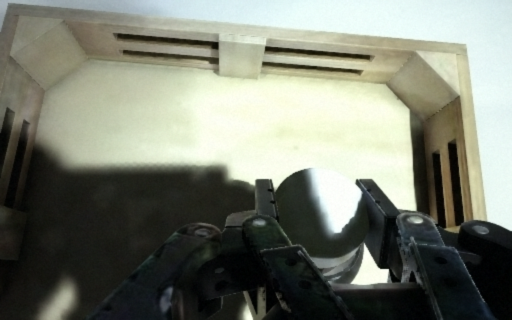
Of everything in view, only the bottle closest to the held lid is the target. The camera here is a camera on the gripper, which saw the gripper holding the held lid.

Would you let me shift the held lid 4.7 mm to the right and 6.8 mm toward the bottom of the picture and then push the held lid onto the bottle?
No. Tilt the held lid's rear end 3.1° to the right and 15.4° toward the bottom of the picture, pivoting on its leading end. Then make that move, and guide it straight on.
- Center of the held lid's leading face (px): [316, 220]
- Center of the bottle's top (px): [323, 238]
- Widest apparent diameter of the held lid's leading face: 97 px
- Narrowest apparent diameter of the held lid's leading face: 87 px
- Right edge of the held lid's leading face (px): [363, 220]
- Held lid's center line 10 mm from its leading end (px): [320, 211]
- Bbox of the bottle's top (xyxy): [284, 199, 361, 280]
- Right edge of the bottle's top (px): [362, 238]
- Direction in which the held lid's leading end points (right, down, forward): [-0.02, 0.52, 0.86]
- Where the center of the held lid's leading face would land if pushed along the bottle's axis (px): [312, 223]
